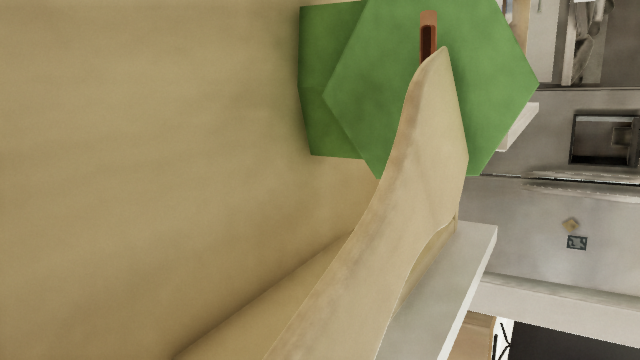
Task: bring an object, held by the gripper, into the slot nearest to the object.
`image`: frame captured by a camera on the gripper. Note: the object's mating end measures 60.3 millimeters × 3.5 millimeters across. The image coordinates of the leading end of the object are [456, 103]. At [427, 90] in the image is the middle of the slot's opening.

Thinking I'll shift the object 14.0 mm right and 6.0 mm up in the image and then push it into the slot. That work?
No. That move goes the wrong way. Swing the object's rear end 17 degrees right and 7 degrees up in the image, pivoting on its leading end. Turn it 12 degrees clockwise, as seen from its rear end. Shift the object 14.0 mm left and 6.0 mm up in the image. Then guide it straight in.
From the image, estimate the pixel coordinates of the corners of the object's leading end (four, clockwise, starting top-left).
[442, 50], [448, 49], [469, 153], [463, 154]
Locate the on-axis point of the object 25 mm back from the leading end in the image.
[448, 118]
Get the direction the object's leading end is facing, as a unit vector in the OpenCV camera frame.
[0.39, -0.41, 0.82]
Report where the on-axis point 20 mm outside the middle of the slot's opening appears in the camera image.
[433, 95]
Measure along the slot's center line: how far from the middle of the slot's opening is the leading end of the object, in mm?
Can't tell exactly when looking along the axis: roughly 1 to 26 mm. A side view would help.
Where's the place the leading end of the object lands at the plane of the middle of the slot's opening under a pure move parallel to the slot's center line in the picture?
[454, 102]
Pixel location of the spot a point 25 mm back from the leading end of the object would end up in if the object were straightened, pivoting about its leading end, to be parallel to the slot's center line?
[466, 112]
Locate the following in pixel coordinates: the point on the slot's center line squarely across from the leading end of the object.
[428, 91]
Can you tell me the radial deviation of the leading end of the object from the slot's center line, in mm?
15.2
